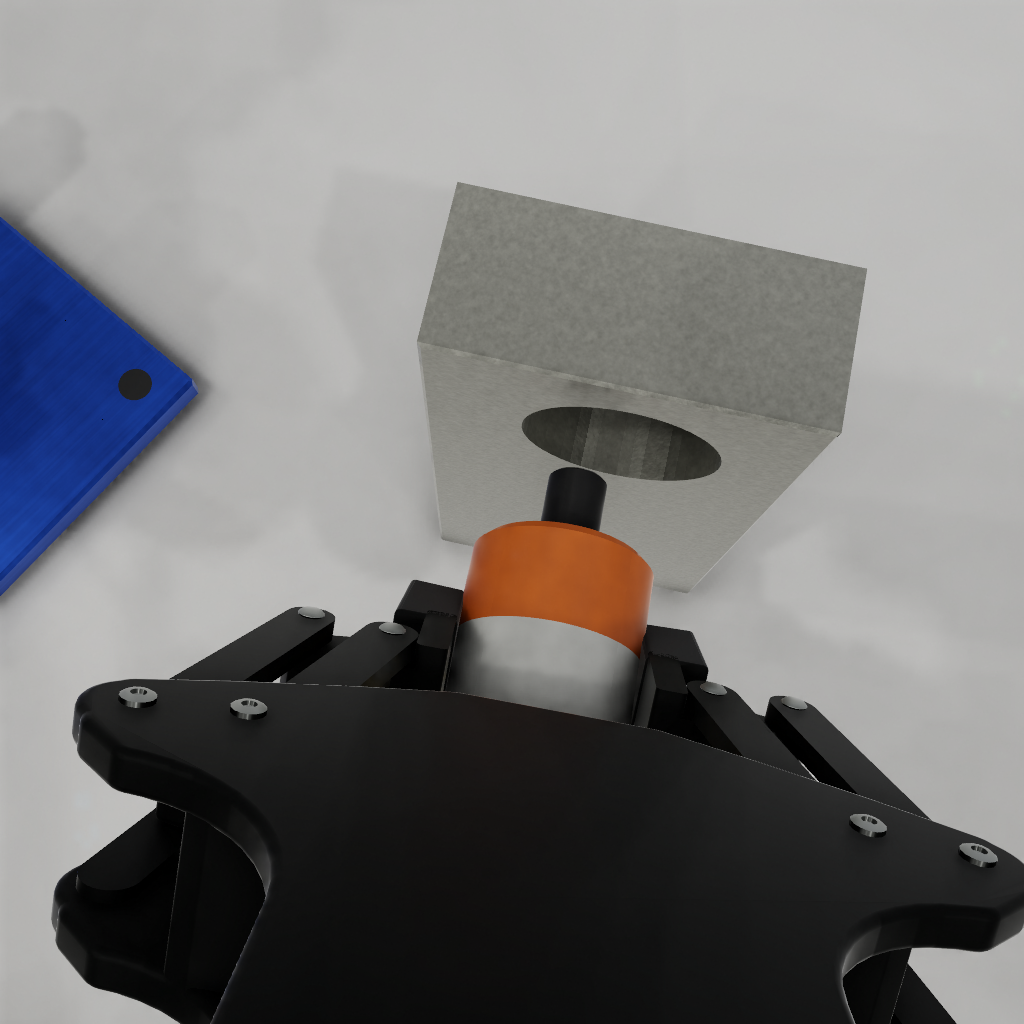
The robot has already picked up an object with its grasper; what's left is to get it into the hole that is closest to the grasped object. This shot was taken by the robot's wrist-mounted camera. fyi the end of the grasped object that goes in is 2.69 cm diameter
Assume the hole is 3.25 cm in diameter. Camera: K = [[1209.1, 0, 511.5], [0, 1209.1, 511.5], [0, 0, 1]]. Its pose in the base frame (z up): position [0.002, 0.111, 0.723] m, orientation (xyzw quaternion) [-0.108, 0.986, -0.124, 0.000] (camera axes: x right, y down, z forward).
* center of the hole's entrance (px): (620, 446)
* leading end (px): (578, 479)
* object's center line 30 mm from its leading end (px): (544, 664)
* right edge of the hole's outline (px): (720, 466)
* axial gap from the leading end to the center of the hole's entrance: 9 mm
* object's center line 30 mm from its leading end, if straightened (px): (537, 671)
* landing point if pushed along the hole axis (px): (590, 423)
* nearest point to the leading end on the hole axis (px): (609, 499)

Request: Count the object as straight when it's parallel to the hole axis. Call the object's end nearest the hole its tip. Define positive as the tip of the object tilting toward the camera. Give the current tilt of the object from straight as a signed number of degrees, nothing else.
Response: -10

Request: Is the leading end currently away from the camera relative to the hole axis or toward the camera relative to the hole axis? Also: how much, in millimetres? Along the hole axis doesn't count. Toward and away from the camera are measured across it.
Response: toward, 8 mm

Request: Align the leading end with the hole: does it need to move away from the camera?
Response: yes

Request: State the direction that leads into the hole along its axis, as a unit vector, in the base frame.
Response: [0.00, -1.00, 0.00]

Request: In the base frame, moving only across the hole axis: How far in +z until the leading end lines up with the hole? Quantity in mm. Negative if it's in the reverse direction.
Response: -8

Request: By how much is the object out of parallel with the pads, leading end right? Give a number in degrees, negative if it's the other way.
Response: 1

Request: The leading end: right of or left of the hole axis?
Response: left

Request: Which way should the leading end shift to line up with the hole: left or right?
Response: right

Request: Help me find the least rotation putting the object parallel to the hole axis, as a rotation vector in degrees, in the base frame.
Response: [-10, 0, -1]

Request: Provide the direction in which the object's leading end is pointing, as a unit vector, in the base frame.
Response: [0.02, -0.98, -0.17]
